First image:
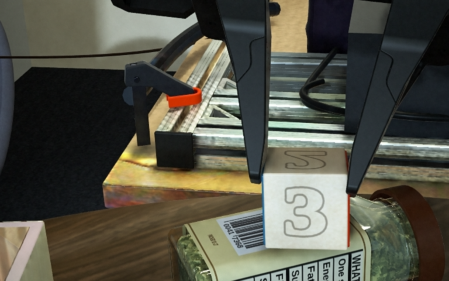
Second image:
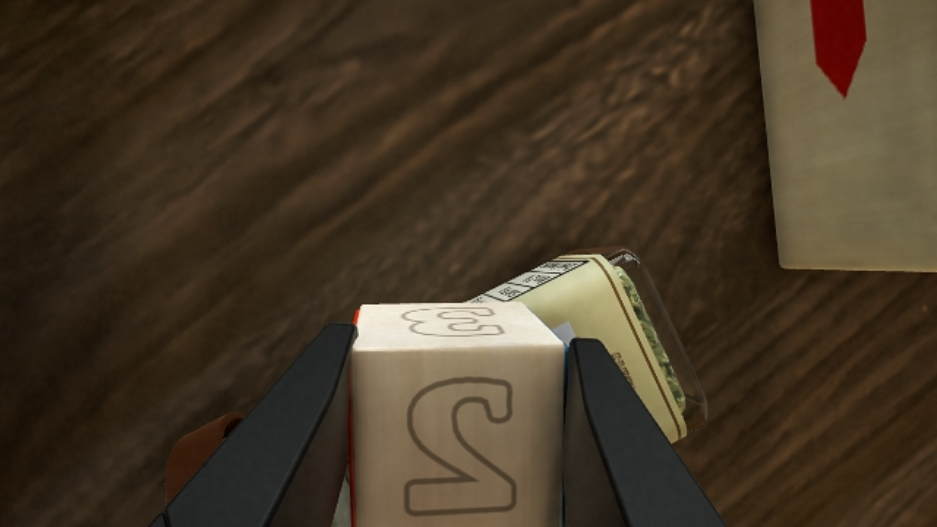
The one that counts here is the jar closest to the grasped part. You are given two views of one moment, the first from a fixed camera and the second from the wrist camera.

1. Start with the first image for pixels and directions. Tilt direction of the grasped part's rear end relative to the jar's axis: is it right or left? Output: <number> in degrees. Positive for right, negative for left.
-1

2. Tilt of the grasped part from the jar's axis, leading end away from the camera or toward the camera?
Toward

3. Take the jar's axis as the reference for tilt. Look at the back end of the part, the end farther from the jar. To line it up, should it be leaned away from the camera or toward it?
Toward it

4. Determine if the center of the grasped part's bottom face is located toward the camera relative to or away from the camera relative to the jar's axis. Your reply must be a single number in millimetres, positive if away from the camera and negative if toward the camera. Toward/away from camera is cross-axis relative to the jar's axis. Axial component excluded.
-12.5

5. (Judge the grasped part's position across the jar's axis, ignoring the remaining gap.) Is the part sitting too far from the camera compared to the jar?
No

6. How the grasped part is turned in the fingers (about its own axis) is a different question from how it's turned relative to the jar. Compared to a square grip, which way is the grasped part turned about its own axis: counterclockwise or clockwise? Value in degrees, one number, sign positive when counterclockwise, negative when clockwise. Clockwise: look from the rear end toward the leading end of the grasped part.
+4
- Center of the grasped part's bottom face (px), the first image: [306, 232]
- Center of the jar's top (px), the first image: [293, 224]
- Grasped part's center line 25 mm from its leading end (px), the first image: [306, 171]
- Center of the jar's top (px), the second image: [469, 438]
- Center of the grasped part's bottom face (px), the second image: [443, 379]
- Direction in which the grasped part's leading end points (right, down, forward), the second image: [-0.11, -0.13, 0.99]
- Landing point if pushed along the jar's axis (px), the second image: [442, 375]
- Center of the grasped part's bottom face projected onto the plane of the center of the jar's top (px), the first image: [306, 241]
